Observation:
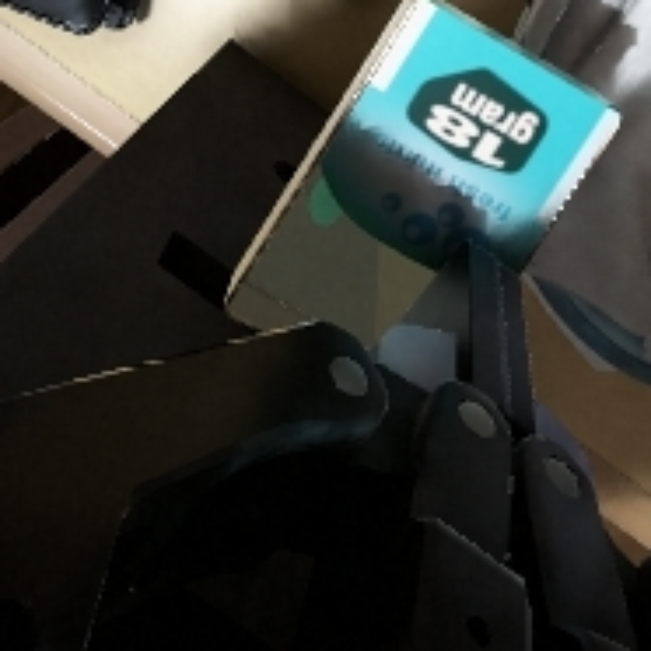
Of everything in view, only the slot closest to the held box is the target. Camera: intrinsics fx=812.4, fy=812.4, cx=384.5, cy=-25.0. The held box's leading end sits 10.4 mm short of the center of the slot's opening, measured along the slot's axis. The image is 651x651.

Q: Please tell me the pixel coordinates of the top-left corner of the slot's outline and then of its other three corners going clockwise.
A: (175, 229), (337, 348), (332, 391), (154, 262)

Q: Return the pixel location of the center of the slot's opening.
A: (250, 307)

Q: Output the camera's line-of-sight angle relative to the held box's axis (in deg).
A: 62°

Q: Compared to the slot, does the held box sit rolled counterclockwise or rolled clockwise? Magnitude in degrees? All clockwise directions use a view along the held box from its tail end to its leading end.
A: 0°

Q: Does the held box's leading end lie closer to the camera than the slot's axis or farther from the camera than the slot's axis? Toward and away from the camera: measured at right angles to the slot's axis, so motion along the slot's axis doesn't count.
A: closer

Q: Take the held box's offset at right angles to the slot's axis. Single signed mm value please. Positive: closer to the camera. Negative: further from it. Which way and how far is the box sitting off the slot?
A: 11

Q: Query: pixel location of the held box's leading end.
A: (322, 347)

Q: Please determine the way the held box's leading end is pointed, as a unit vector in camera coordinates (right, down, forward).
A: [-0.51, 0.85, 0.10]

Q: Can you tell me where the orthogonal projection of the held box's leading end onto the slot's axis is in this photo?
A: (280, 270)

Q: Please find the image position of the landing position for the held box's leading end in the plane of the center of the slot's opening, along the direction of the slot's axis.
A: (290, 387)

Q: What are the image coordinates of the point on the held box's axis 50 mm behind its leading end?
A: (458, 129)

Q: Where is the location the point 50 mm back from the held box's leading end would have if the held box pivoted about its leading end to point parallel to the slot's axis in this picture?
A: (486, 149)

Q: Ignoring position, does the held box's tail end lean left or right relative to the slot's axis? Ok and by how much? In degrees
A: left, 7°

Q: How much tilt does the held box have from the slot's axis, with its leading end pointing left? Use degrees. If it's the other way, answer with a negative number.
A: -7
